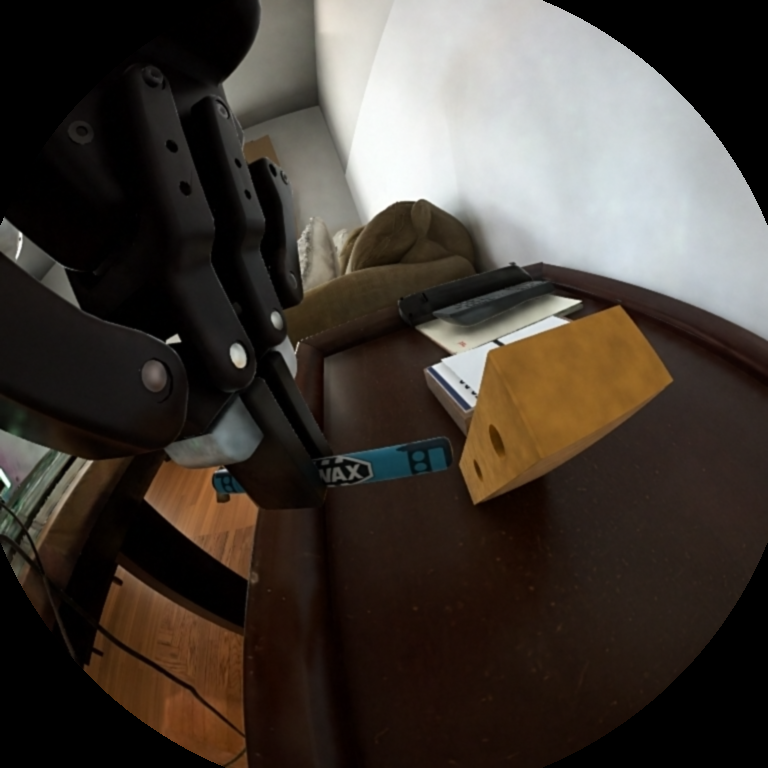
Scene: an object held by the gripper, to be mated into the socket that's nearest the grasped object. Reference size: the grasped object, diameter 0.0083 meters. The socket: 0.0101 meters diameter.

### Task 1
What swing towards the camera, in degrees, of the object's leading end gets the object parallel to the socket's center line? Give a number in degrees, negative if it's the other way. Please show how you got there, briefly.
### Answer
If it were straight, the object would be seen about 83° from end-on
It's seen about 89° from end-on
Its rear end leans 89 - 83 = 6° away from the camera, so its leading end points towards the camera
Answer: -6
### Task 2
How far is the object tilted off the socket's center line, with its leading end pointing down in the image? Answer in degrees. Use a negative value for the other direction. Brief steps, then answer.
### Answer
Leading end at (452, 450)
50 mm back along its center line: (278, 476)
If it were straight, that would be at (273, 503)
The difference has a component of 26.2 px up in the image
At about 3.49 px/mm, that's 26.2 / 3.49 = 7.5 mm
Its rear end leans asin(7.5 / 50) = 9° that way, so its leading end points down in the image
Answer: 9
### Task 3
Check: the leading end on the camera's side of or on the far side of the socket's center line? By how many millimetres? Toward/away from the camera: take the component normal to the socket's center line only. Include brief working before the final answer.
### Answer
Leading end at (452, 450), socket at (496, 442)
Gap along the axis ≈ 12.2 mm
Pushed straight in, it lands at (496, 433)
Its miss has a component of 3.1 px towards the camera
Scale that way ≈ 1.07 px/mm
Offset = 3.1 / 1.07 = 2.9 mm
Answer: camera's side, 2.9 mm
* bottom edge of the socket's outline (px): (503, 459)
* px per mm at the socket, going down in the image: 3.7
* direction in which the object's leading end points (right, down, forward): [0.96, -0.22, -0.17]
